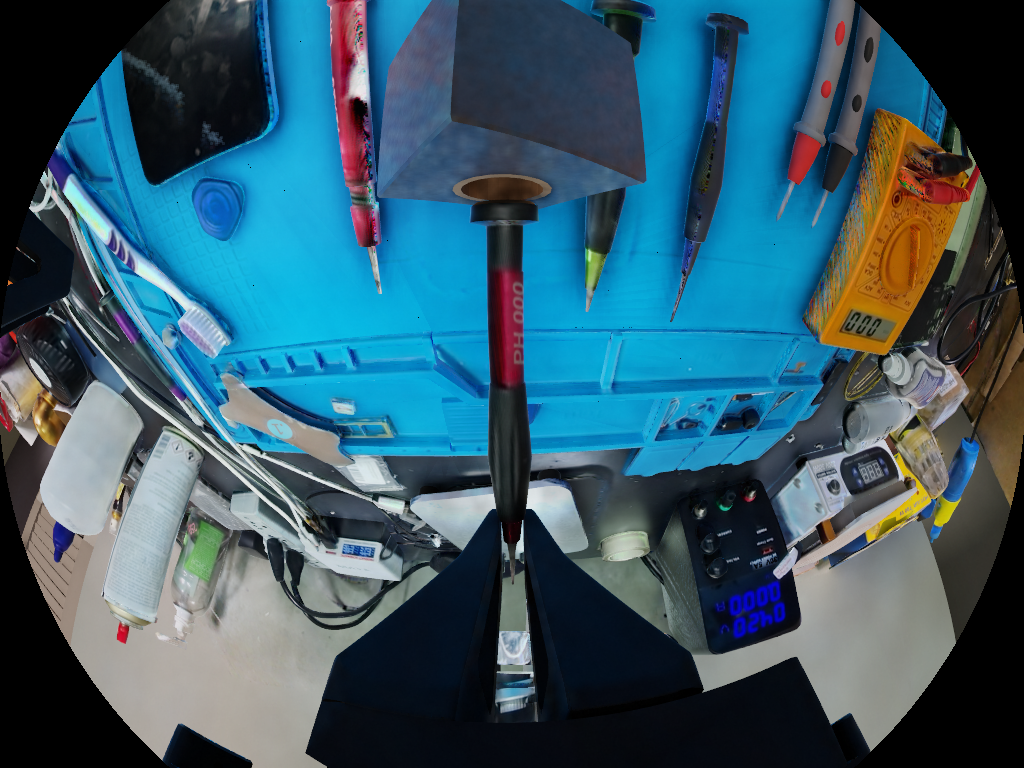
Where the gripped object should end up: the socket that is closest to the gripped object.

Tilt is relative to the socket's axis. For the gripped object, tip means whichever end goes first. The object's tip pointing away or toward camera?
toward
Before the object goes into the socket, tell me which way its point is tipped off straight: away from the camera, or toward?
Toward
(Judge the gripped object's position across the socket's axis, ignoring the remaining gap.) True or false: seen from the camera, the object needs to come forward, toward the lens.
True
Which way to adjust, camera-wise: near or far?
Near.
